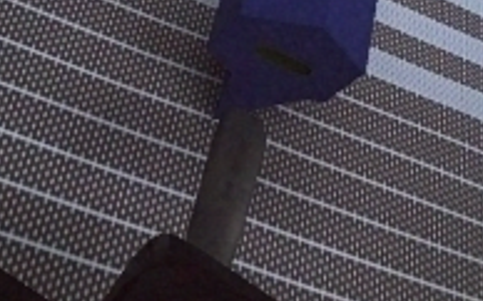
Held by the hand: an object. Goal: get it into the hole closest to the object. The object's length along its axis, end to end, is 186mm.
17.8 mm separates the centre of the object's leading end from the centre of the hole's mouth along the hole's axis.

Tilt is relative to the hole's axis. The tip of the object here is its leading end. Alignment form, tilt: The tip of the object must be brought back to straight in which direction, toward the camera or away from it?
The tip must be brought back 29° toward the camera.

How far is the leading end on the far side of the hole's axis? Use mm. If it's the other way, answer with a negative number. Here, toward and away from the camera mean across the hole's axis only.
0
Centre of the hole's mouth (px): [284, 61]
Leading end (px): [247, 114]
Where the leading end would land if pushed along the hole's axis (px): [262, 55]
